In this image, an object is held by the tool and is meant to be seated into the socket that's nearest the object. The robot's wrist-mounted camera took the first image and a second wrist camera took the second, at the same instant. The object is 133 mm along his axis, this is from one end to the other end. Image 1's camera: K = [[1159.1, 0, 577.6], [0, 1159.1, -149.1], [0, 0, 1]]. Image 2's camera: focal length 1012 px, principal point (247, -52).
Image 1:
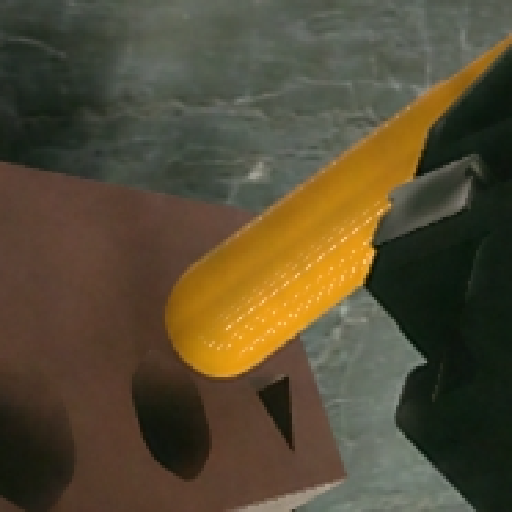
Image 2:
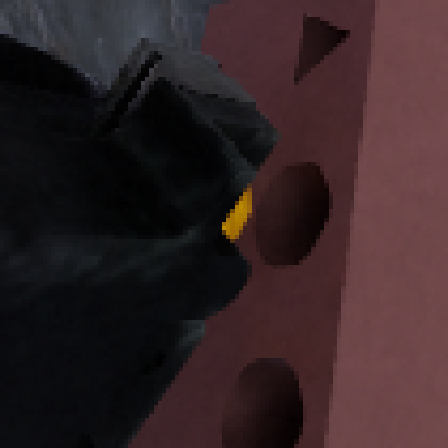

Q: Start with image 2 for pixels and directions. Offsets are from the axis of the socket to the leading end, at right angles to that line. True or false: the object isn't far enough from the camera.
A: False

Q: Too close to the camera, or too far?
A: Too far.

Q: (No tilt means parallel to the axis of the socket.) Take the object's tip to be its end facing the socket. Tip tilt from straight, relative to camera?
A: 11° toward the camera.

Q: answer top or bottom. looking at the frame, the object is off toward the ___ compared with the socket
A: bottom

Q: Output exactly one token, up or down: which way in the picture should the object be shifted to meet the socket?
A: up
